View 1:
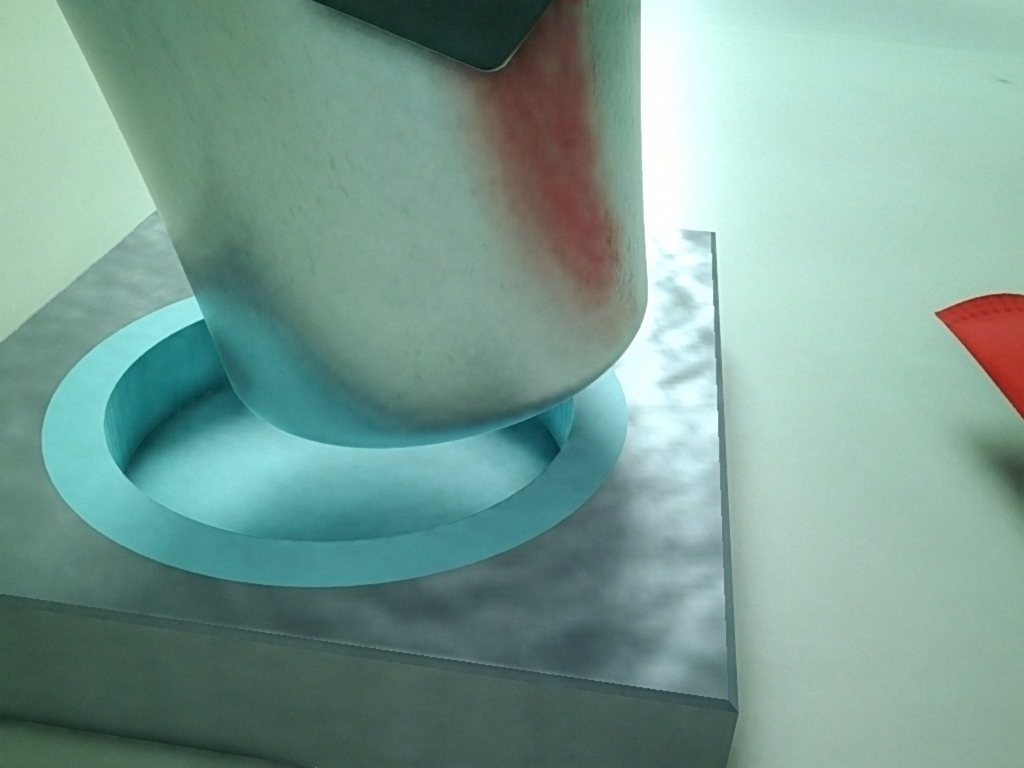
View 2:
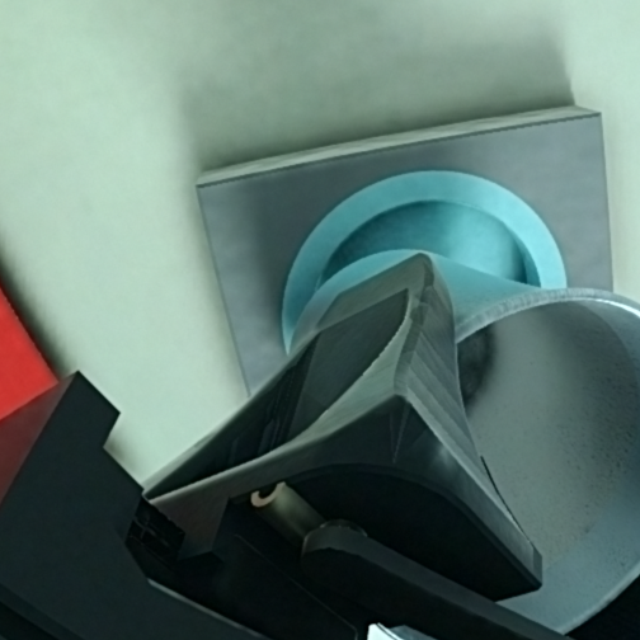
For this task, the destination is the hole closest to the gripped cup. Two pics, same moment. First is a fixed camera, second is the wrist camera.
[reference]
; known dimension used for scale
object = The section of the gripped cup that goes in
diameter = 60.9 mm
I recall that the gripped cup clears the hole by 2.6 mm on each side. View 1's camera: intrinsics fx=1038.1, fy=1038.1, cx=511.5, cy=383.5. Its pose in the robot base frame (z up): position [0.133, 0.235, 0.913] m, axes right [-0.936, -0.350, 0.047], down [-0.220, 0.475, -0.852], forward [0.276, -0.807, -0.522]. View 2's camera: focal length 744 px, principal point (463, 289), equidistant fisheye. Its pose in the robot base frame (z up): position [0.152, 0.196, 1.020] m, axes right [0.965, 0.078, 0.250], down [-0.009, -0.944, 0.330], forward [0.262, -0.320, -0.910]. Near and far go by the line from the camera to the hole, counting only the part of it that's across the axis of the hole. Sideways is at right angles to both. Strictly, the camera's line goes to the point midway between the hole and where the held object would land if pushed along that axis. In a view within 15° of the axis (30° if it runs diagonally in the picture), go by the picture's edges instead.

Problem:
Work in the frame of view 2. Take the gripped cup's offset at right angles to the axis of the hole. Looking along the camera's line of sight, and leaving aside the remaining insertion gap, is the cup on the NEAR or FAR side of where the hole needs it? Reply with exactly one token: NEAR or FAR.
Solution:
FAR

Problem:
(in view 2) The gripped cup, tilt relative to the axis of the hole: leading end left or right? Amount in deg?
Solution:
12 deg left

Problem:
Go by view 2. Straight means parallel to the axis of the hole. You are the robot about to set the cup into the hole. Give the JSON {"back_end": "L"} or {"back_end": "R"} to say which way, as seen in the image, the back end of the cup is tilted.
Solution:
{"back_end": "R"}

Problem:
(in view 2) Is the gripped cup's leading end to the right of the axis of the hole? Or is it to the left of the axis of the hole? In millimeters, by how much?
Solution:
14.0 mm left

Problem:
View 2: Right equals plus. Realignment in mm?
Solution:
14.0 mm
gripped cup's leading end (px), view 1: (442, 339)
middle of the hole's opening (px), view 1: (346, 392)
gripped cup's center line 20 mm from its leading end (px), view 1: (413, 211)
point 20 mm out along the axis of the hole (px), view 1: (340, 267)
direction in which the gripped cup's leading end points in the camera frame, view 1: [0.16, 0.84, 0.52]
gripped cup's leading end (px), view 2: (392, 355)
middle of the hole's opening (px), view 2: (430, 316)
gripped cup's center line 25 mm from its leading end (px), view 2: (429, 390)
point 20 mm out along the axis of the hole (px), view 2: (446, 344)
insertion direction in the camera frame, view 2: [-0.25, -0.33, 0.91]
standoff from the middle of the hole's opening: 7.4 mm
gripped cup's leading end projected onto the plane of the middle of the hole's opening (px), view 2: (388, 345)
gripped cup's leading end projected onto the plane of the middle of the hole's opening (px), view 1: (441, 382)
